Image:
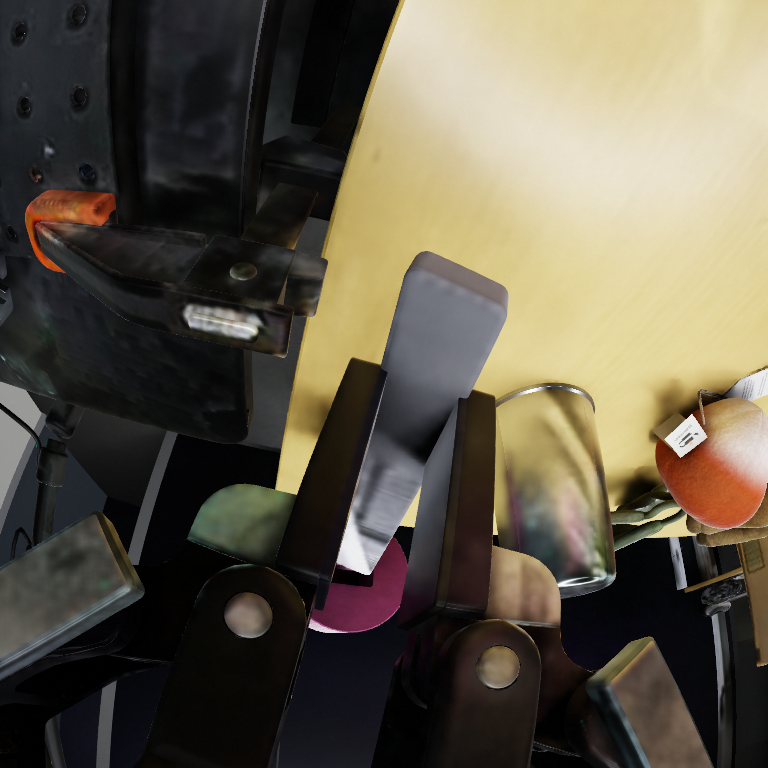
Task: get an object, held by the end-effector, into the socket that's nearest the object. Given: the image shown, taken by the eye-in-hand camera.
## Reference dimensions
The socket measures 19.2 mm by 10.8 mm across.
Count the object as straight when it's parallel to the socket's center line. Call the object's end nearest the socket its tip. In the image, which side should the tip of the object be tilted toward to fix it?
Left
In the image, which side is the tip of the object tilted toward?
Right
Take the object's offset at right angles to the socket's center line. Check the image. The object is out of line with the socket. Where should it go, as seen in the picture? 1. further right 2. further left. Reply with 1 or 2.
2
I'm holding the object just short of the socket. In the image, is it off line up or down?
up
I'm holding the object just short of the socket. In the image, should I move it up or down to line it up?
down
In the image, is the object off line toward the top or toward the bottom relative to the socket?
Toward the top
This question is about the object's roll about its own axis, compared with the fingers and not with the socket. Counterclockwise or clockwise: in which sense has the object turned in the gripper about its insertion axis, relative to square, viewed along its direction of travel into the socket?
Clockwise
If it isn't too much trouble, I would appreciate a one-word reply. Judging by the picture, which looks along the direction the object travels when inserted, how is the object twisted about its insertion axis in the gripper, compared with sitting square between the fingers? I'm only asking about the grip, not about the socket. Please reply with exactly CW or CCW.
CW
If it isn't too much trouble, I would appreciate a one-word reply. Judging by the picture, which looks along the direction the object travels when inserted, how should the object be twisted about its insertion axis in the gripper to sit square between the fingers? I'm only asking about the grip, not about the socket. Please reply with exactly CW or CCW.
CCW
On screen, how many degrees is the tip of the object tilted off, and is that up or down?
6°, down
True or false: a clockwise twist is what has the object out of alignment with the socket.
True
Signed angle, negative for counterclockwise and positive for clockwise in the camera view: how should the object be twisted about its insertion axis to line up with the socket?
-16°
